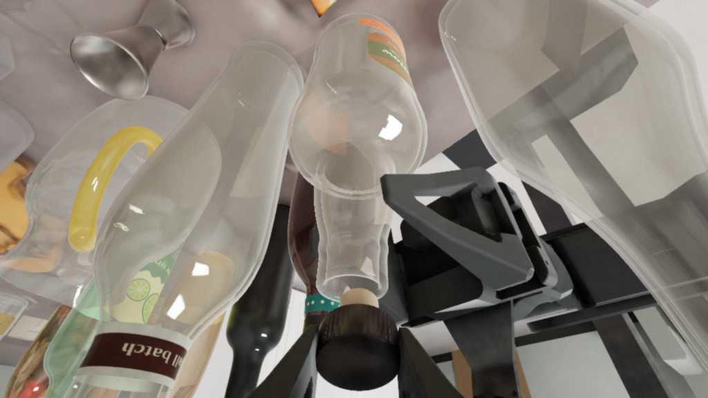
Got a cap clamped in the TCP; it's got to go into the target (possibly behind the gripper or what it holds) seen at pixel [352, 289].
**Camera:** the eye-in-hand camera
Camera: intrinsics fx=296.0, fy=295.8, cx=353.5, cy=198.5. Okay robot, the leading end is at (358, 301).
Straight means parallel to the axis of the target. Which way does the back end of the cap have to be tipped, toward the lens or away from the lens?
Away from the lens
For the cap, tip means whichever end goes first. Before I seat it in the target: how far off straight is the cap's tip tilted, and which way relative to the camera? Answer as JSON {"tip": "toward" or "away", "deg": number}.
{"tip": "away", "deg": 23}
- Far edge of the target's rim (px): (351, 300)
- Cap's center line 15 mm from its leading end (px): (358, 332)
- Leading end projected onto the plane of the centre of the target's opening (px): (359, 289)
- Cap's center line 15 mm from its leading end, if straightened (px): (358, 341)
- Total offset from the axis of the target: 3.0 mm
